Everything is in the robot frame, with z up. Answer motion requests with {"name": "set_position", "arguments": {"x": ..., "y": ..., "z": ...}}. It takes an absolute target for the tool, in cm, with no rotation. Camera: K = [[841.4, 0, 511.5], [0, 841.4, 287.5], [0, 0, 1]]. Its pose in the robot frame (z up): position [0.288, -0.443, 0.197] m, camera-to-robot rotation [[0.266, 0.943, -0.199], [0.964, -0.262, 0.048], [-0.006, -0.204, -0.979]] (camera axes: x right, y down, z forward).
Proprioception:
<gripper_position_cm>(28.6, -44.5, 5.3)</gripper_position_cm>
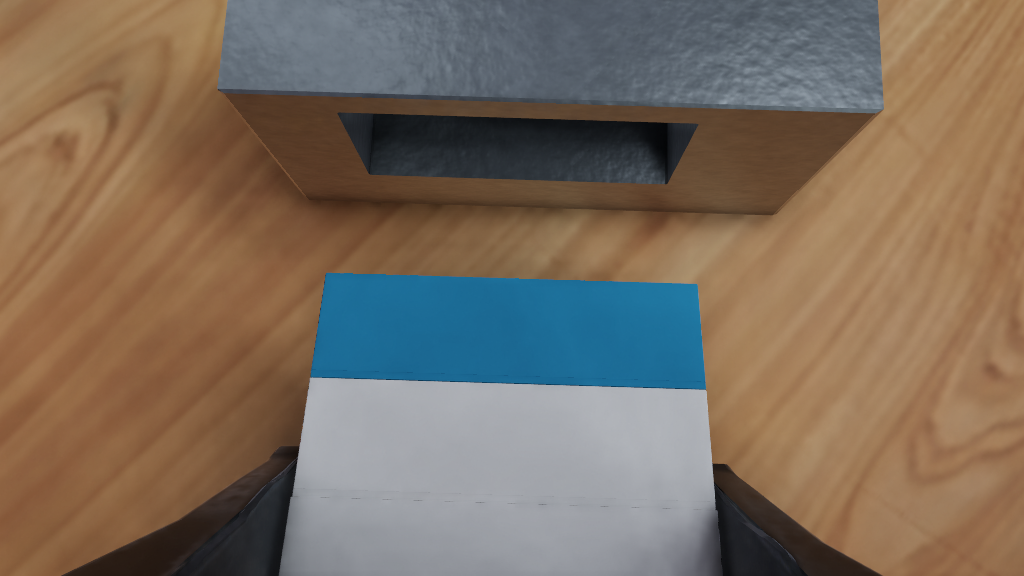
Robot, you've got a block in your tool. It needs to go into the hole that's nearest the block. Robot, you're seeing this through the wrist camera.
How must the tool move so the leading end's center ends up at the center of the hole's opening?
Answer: {"name": "set_position", "arguments": {"x": 25.3, "y": -43.5, "z": 4.9}}
